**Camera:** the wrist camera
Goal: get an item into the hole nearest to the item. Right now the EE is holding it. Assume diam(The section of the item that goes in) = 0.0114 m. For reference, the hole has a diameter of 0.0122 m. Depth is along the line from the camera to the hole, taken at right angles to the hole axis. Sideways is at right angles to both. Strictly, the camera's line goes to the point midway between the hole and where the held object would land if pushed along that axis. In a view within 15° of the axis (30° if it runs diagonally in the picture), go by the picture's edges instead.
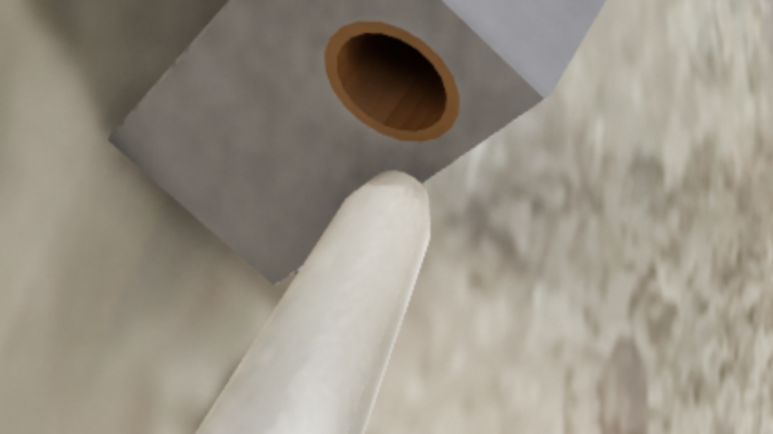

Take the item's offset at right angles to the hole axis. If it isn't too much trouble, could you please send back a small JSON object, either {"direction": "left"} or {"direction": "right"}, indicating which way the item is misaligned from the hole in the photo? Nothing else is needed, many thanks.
{"direction": "right"}

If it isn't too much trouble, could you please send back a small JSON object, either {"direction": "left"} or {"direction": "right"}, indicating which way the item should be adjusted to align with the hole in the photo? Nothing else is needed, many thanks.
{"direction": "left"}

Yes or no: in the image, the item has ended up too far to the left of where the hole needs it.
No

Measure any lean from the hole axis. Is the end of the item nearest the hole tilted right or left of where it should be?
left

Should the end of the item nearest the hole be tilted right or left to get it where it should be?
right

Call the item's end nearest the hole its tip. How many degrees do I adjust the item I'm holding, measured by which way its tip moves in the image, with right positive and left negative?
5.1°

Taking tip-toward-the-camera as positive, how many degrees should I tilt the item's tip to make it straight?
9.1 degrees

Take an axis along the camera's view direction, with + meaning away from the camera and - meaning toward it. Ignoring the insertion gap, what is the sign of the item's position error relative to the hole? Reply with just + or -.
+

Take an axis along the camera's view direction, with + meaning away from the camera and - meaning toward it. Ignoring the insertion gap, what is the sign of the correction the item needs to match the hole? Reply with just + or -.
-

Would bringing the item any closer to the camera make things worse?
No
